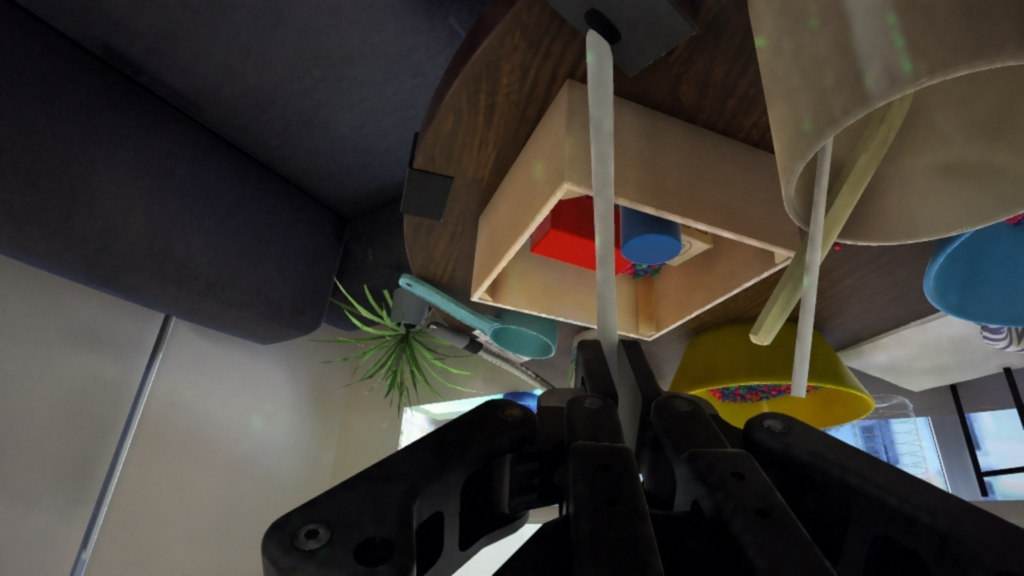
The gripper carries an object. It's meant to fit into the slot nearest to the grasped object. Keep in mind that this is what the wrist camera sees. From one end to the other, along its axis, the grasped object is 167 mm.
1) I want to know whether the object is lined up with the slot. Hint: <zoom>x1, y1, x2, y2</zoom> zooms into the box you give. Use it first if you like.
<zoom>480, 0, 680, 200</zoom>
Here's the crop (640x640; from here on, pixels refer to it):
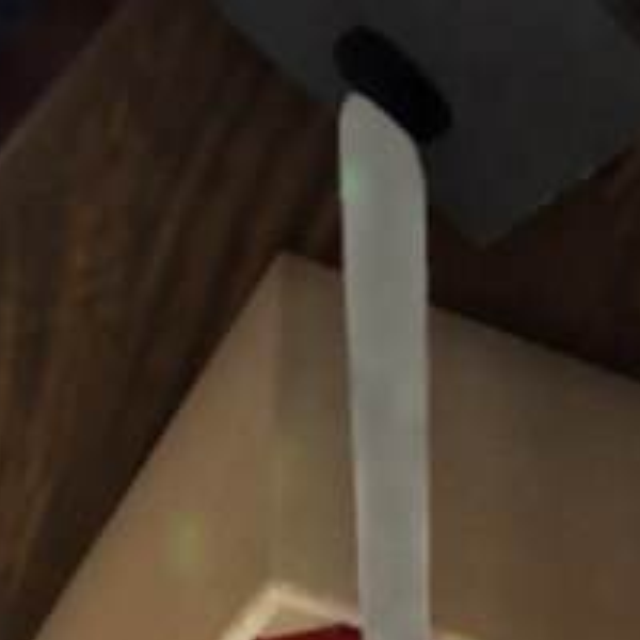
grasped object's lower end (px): (381, 123)
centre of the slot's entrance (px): (393, 86)
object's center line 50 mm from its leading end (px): (390, 464)
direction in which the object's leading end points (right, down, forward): [0.04, -0.92, 0.39]
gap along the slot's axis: 9 mm
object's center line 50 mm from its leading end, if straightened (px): (382, 444)
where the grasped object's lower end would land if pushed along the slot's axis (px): (381, 72)

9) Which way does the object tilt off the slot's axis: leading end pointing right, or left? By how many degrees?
left, 1°

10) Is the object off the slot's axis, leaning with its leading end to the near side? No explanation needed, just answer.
yes

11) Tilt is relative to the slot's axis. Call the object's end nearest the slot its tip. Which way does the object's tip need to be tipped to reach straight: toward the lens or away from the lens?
Away from the lens, by 4°.

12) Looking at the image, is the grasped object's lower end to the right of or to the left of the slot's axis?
left

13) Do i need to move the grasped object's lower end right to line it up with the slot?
yes

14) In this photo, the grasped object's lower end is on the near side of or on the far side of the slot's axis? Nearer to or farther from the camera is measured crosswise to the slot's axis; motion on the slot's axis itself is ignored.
near side

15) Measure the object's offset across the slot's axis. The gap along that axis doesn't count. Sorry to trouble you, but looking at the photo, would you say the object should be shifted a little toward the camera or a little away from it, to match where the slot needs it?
away
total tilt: 4°
